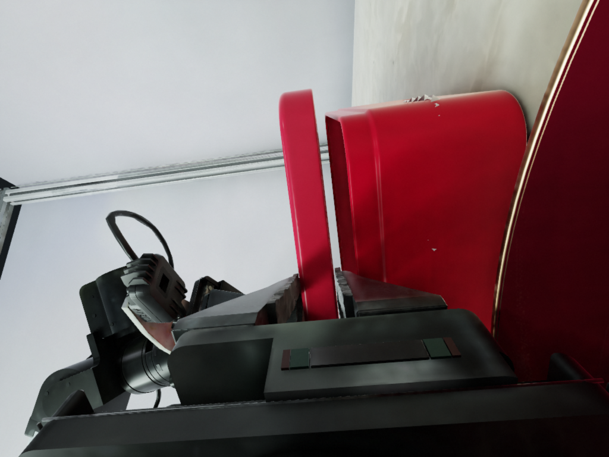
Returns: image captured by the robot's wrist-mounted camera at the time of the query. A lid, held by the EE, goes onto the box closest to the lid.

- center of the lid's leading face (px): x=331, y=252
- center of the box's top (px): x=344, y=253
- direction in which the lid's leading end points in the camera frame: [0.99, -0.11, -0.07]
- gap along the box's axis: 9 mm
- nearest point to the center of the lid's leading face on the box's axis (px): x=331, y=255
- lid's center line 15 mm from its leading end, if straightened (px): x=310, y=255
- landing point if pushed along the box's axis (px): x=343, y=251
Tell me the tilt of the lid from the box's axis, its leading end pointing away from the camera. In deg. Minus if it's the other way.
-0.6
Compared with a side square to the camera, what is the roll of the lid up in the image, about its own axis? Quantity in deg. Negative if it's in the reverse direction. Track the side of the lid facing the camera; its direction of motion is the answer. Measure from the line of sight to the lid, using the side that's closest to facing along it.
-13.7
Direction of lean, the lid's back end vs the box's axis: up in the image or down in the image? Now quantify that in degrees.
up, 0.6°
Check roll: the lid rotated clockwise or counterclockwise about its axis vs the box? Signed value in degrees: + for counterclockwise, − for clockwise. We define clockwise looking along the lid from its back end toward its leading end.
10.1
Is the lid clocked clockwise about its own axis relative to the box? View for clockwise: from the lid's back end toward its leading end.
no
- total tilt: 0.8°
